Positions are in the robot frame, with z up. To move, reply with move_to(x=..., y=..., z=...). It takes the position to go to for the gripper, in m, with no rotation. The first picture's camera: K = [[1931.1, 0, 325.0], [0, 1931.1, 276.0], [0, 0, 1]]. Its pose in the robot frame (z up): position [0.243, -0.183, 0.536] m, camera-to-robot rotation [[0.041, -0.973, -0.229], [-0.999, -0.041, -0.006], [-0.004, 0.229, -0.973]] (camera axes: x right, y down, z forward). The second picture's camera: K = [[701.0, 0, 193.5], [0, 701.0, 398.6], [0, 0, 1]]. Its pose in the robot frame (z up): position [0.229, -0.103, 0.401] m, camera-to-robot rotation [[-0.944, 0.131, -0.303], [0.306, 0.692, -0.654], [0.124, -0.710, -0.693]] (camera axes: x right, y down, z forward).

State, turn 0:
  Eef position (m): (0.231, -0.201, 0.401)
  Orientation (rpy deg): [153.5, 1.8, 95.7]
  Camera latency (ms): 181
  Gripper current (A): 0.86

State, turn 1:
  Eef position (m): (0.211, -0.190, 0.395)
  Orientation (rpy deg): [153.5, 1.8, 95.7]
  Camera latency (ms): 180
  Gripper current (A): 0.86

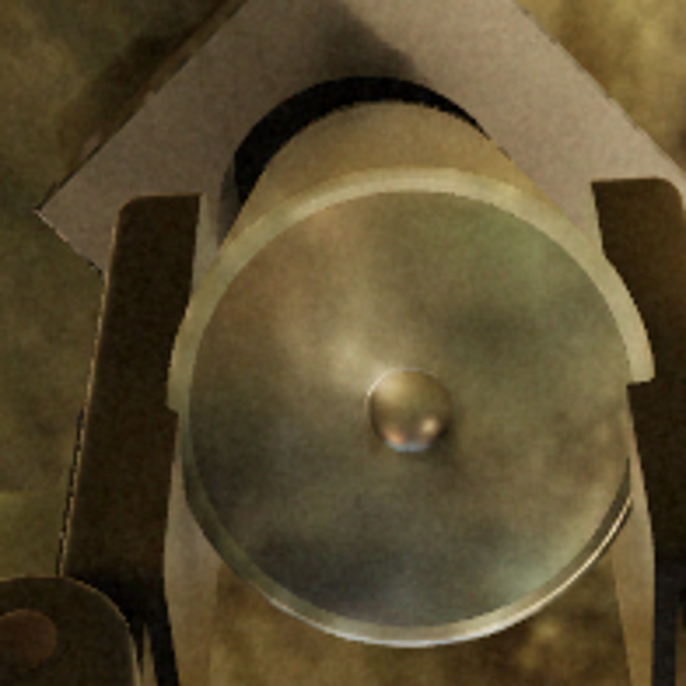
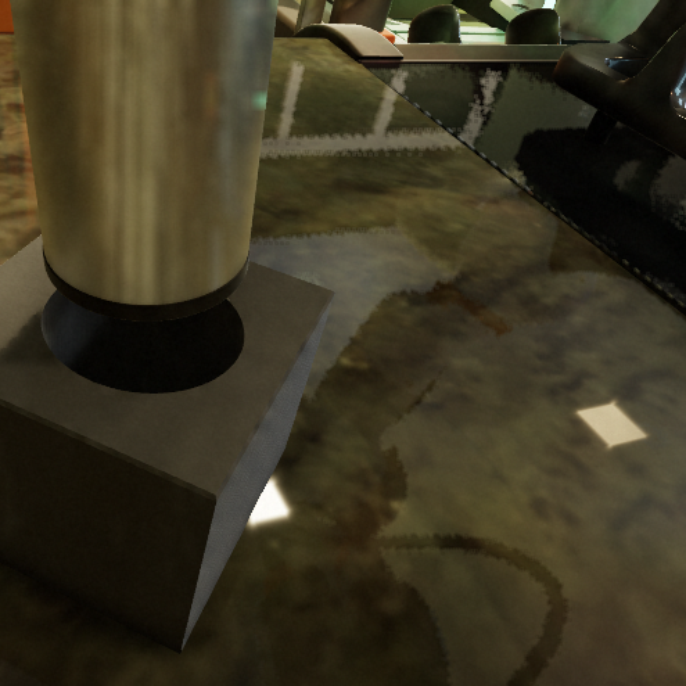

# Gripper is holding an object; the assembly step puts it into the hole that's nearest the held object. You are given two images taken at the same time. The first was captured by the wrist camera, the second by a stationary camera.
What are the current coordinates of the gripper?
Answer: (0.211, -0.190, 0.395)

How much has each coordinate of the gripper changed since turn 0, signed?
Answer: (-0.020, 0.011, -0.006)

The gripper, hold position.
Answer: move_to(x=0.211, y=-0.190, z=0.395)
